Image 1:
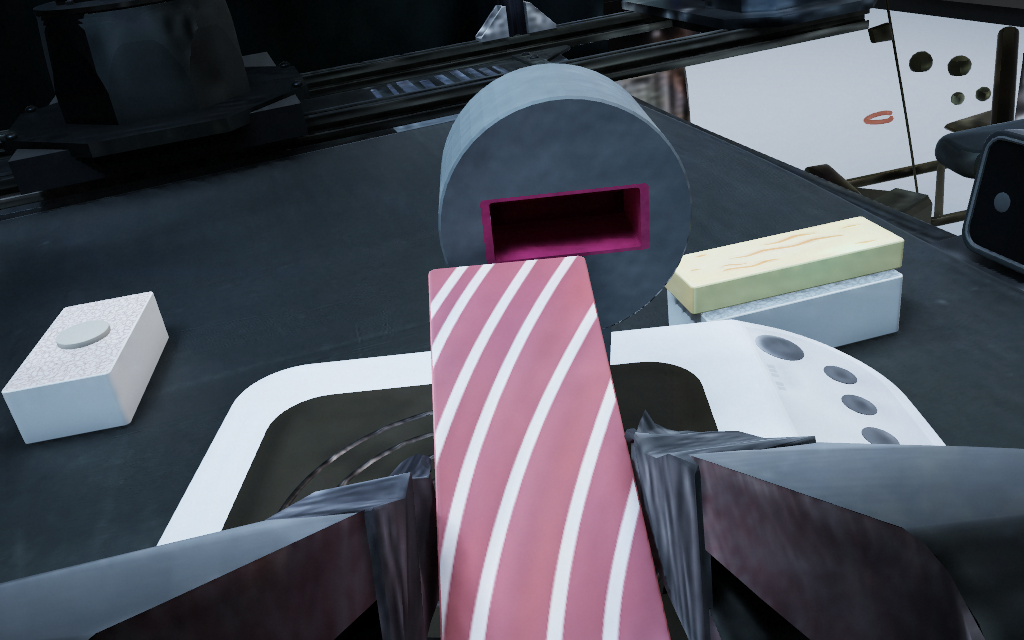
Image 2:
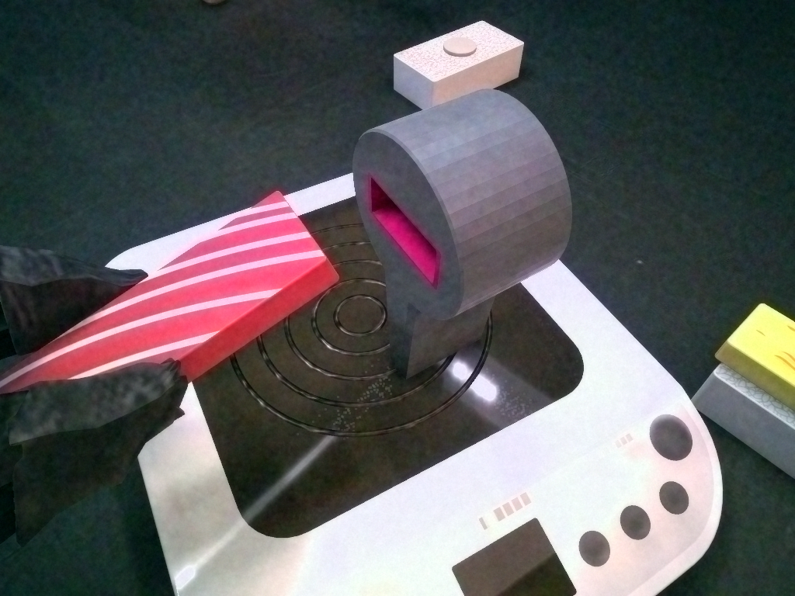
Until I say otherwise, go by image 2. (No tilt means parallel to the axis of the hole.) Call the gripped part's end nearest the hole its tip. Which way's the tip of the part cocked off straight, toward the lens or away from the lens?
Toward
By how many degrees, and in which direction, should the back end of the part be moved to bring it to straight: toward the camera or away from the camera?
13°, toward the camera
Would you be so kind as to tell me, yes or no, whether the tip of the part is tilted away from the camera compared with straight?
No
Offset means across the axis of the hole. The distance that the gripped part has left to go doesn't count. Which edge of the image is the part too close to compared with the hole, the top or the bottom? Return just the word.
top
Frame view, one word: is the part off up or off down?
up
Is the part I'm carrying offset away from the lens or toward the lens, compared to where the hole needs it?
It's offset away from the lens.
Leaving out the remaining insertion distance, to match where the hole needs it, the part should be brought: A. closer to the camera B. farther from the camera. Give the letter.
A
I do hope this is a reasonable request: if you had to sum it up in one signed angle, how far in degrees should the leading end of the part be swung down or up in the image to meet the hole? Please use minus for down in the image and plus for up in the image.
-11°
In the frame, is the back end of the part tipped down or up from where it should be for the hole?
down
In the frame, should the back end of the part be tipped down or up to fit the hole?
up
